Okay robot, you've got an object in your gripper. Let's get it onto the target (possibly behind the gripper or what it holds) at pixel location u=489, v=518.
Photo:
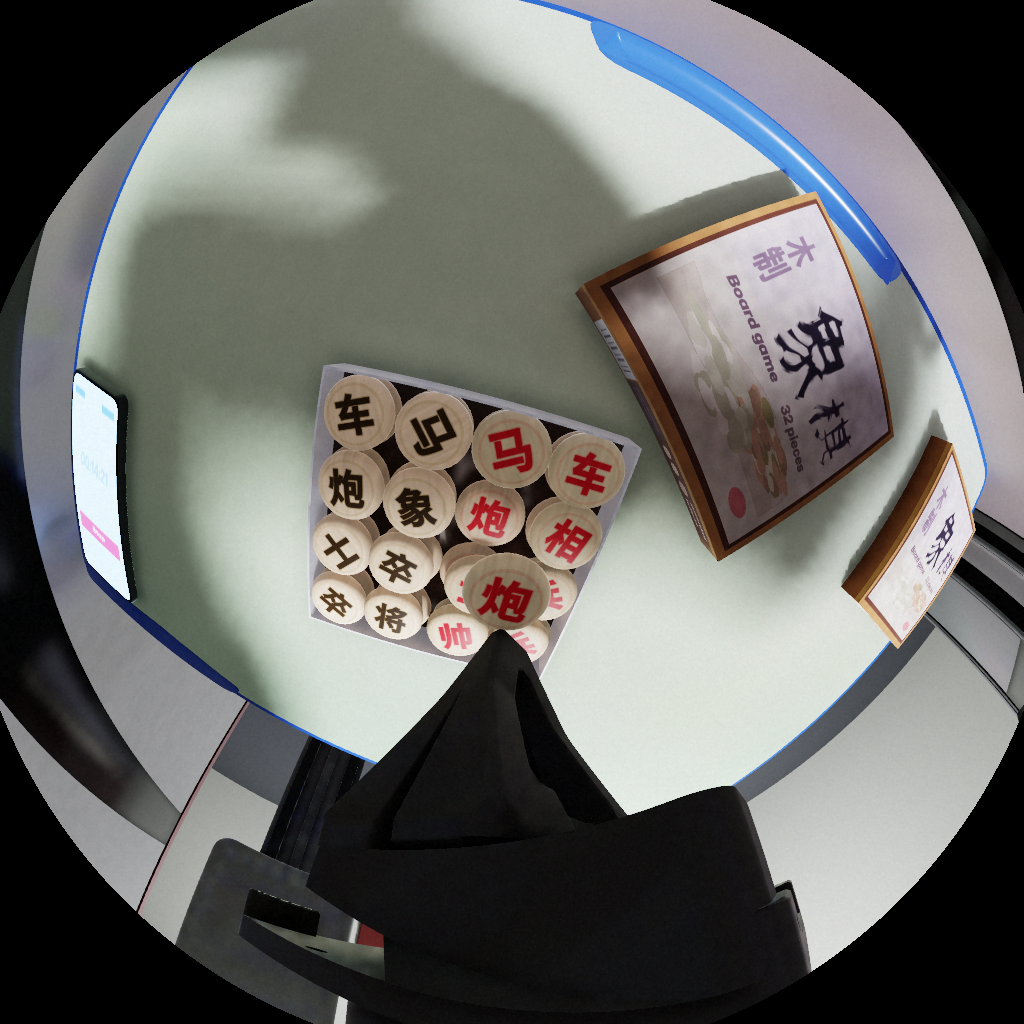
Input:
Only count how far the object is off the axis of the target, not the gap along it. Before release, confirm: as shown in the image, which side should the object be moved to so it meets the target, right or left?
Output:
Left

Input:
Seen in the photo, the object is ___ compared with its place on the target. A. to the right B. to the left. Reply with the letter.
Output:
A

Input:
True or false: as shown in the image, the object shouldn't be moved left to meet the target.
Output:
False

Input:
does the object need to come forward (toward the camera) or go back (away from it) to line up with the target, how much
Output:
forward, 8.9 mm

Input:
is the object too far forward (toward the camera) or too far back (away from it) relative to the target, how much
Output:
too far back, 8.9 mm
